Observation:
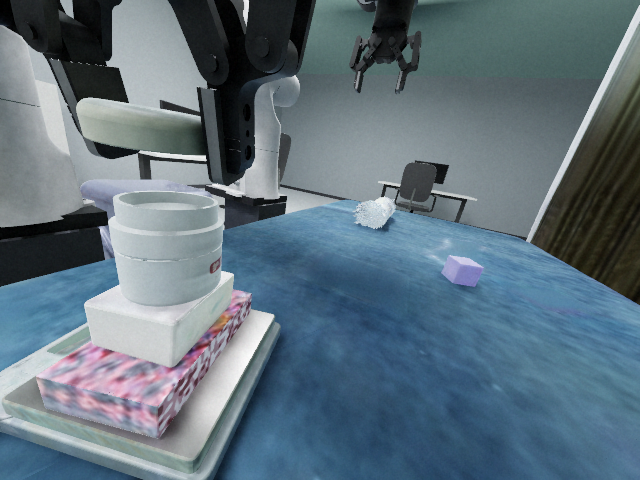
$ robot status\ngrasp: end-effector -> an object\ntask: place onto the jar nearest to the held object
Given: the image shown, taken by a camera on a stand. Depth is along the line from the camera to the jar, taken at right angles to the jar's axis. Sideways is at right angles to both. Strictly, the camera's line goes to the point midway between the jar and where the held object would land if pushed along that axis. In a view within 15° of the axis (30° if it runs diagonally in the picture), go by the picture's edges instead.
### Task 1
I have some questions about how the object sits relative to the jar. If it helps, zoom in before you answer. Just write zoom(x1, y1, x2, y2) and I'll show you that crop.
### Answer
zoom(50, 60, 280, 290)
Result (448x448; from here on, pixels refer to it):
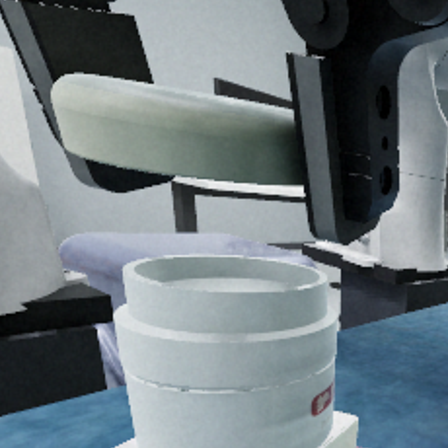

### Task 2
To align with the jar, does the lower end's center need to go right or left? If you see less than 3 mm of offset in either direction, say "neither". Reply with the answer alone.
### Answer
neither

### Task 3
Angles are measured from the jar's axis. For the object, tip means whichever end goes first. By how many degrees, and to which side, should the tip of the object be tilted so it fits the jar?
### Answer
2.7° to the left

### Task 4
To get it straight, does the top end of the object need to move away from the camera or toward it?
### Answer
Away

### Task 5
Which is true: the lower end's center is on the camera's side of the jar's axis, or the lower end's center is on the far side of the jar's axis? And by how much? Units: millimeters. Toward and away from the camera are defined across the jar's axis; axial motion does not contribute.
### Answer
Unclear from this view: probably between 3.0 mm to the camera's side and 7.0 mm to the far side. I'd look again from closer, or from another side.

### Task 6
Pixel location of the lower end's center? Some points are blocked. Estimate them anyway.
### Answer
[227, 164]

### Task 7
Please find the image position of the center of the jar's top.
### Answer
[235, 271]

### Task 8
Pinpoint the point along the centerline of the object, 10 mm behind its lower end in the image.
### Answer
[222, 118]

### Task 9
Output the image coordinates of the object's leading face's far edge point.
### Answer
[226, 151]

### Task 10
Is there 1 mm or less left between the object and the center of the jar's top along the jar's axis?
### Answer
no

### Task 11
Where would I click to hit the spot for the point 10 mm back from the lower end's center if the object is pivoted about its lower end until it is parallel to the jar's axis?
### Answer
[224, 118]

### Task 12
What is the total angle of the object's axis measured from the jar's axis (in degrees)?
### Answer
6.5°
